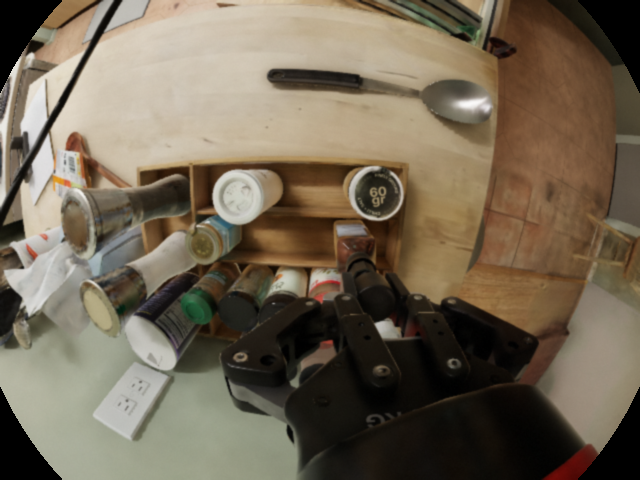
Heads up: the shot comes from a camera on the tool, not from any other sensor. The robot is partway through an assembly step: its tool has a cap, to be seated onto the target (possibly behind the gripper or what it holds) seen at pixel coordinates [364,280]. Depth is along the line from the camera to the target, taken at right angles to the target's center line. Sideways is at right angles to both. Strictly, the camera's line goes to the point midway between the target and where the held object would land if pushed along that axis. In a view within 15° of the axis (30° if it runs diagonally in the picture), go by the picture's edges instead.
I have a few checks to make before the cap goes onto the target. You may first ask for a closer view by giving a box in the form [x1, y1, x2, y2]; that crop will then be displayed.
[320, 230, 420, 330]
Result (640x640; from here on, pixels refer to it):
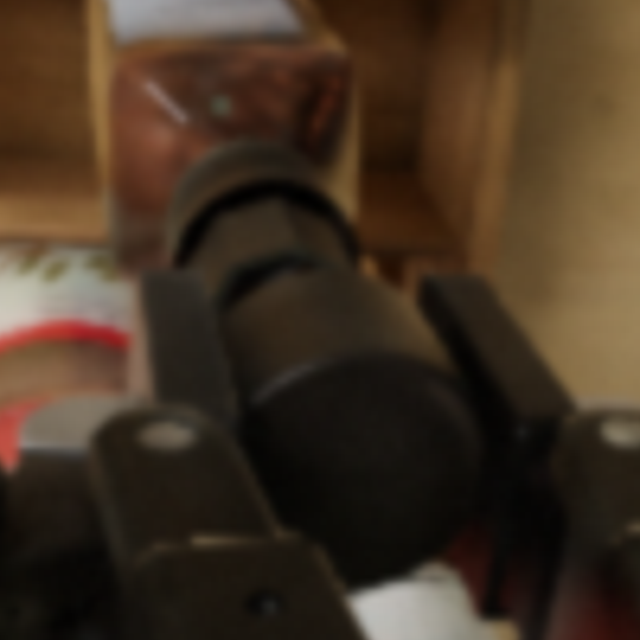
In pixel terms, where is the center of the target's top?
(283, 324)
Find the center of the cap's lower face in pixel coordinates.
(317, 382)
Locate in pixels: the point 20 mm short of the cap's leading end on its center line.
(353, 481)
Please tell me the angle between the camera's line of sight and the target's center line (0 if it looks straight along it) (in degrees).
28°
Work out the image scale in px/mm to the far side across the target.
7.1
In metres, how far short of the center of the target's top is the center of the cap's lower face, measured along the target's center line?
0.030 m
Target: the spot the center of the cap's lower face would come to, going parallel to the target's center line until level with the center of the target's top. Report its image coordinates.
(276, 266)
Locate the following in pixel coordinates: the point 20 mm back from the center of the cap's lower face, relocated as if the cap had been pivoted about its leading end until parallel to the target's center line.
(352, 482)
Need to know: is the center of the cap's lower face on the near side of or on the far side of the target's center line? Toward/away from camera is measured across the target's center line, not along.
near side
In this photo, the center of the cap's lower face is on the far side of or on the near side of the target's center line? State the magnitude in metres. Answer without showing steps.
near side, 0.008 m
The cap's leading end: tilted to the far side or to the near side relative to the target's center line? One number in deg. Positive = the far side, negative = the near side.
0
